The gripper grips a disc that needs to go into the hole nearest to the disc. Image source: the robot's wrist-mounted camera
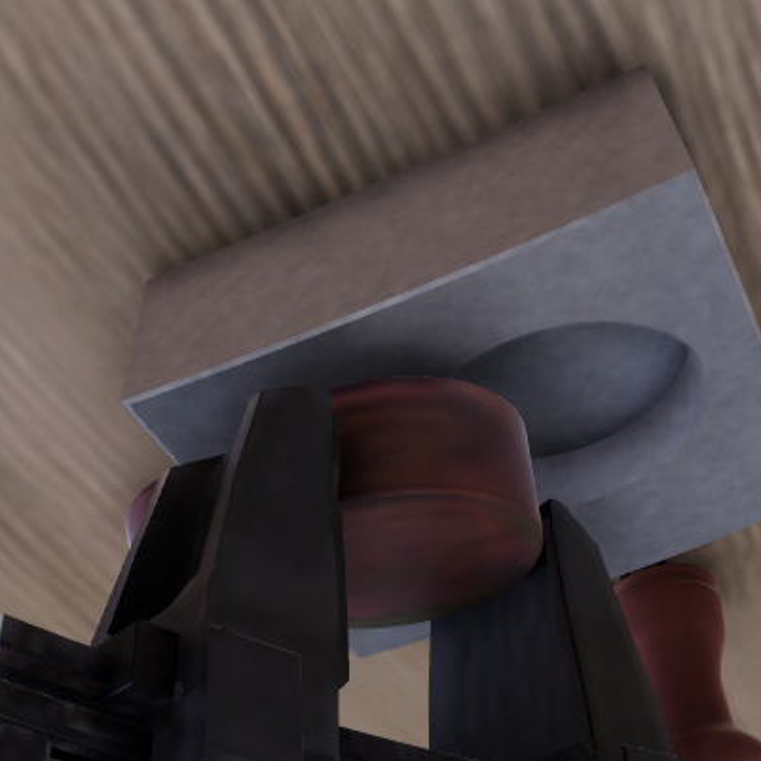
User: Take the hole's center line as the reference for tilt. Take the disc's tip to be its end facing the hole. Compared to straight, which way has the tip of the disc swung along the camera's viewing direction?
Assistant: Toward the camera

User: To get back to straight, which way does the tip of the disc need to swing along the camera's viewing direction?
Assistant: Away from the camera

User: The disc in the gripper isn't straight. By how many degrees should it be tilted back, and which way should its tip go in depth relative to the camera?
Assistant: 7.2°, tip away from the camera

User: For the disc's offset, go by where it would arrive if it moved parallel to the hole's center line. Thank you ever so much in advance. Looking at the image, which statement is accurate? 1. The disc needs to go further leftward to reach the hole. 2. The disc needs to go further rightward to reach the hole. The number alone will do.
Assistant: 2

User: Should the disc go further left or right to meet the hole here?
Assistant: right
